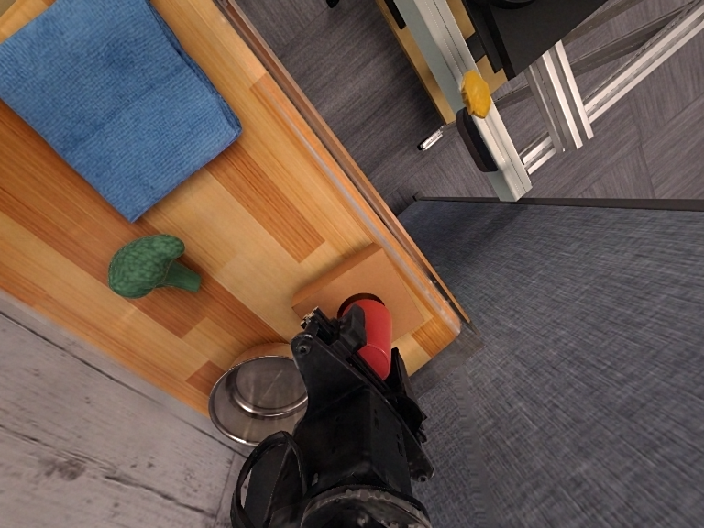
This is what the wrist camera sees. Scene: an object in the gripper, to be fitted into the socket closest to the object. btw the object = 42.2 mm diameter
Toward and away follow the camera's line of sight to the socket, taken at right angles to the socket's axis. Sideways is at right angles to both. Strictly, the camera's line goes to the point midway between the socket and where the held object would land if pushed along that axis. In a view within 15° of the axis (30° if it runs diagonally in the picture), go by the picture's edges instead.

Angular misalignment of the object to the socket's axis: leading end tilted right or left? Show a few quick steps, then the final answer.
Leading end at (366, 322)
30 mm back along its center line: (365, 343)
If it were straight, that would be at (376, 343)
The difference has a component of 10.3 px left
At about 1.41 px/mm, that's 10.3 / 1.41 = 7.3 mm
Its tail end leans asin(7.3 / 30) = 14° that way, so its leading end points right
Final answer: Right
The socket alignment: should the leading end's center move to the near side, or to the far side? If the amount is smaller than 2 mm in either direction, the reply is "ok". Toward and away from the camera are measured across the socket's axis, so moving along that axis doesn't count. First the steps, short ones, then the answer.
Leading end at (366, 322), socket at (362, 316)
Gap along the axis ≈ 5.8 mm
Pushed straight in, it lands at (365, 319)
Its miss has a component of 3.6 px to the far side
Scale that way ≈ 1.03 px/mm
Offset = 3.6 / 1.03 = 3.5 mm
Final answer: Near side
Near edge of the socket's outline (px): (352, 295)
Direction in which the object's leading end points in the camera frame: [0.09, -0.28, 0.96]
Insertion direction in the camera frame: [-0.18, -0.27, 0.95]
